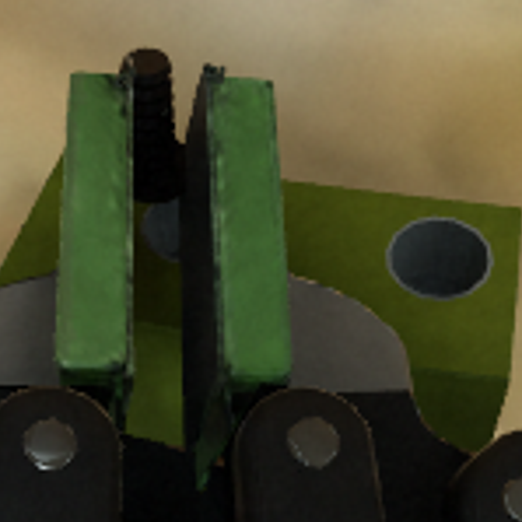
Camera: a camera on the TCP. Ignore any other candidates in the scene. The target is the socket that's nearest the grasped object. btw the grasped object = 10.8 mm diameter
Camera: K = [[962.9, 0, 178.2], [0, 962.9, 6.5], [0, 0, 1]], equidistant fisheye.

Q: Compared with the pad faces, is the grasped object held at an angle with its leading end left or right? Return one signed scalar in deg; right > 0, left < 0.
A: 9

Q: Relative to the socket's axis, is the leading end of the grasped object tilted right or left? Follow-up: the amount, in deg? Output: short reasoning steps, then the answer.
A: Leading end at [154, 185]
10 mm back along its center line: [150, 125]
If it were straight, that would be at [143, 126]
The difference has a component of 6.5 px right
At about 8.6 px/mm, that's 6.5 / 8.6 = 0.8 mm
Its back end leans asin(0.8 / 10) = 5° that way, so its leading end points left
Final answer: 5° left

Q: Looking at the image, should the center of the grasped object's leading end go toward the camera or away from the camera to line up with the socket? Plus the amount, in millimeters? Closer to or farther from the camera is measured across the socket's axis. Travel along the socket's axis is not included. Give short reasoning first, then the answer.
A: Leading end at [154, 185], socket at [192, 223]
Gap along the axis ≈ 11.5 mm
Pushed straight in, it lands at [165, 245]
Its miss has a component of 17.1 px toward the camera
Scale that way ≈ 5.65 px/mm
Offset = 17.1 / 5.65 = 3.0 mm
Final answer: 3.0 mm away

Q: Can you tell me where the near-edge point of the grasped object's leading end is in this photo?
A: [158, 213]

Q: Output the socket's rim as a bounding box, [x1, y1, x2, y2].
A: [145, 188, 238, 260]

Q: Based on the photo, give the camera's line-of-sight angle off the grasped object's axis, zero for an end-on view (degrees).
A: 45

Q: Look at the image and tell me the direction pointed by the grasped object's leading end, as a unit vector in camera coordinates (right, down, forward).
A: [0.03, 0.82, 0.57]

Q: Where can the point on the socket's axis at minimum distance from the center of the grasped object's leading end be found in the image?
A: [183, 163]
